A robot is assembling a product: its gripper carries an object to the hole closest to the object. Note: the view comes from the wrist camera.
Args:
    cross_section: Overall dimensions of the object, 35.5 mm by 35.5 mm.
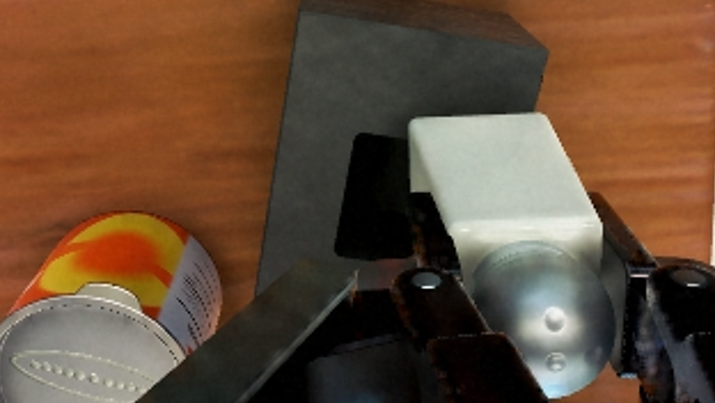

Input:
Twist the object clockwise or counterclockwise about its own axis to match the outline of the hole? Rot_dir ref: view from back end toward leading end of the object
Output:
clockwise
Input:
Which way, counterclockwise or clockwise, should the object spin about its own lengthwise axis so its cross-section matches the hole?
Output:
clockwise
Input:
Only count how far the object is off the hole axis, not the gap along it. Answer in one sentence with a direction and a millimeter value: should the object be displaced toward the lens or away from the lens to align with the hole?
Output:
It should be displaced 6.0 mm away from the lens.
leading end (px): (477, 178)
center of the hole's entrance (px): (411, 205)
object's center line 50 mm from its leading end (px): (518, 273)
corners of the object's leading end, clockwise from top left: (407, 116), (546, 111), (544, 238), (411, 242)
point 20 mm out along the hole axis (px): (418, 239)
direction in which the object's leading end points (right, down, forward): [0.03, -0.25, 0.97]
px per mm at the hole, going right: 3.6
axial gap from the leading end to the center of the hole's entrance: 9.1 mm
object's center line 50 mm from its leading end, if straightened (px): (522, 277)
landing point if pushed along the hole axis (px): (471, 165)
